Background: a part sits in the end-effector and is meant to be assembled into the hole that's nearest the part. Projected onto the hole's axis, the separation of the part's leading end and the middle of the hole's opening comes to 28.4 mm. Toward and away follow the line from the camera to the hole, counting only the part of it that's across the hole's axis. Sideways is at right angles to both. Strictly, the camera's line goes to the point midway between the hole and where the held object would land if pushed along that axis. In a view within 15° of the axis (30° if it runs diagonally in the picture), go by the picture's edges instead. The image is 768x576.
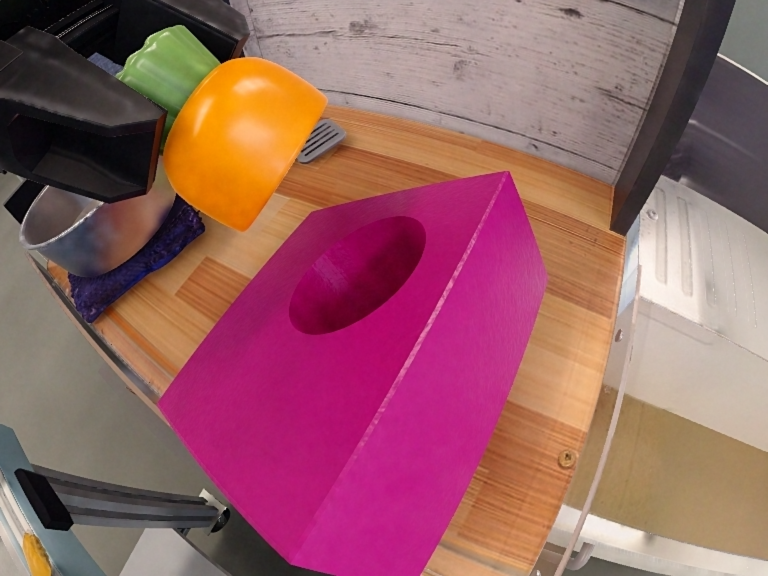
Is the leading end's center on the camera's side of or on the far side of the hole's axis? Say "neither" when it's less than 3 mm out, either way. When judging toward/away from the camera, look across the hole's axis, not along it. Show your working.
Leading end at x=284, y=164, hole at x=353, y=269
Gap along the axis ≈ 28.4 mm
Pushed straight in, it lands at x=350, y=251
Its miss has a component of 15.8 px away from the camera
Scale that way ≈ 1.73 px/mm
Offset = 15.8 / 1.73 = 9.1 mm
Answer: far side
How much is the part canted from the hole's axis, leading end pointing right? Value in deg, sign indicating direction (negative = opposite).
21
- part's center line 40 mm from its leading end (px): x=146, y=83
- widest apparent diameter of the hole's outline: 164 px
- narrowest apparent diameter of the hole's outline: 77 px
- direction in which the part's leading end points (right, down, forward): [0.77, 0.44, 0.45]
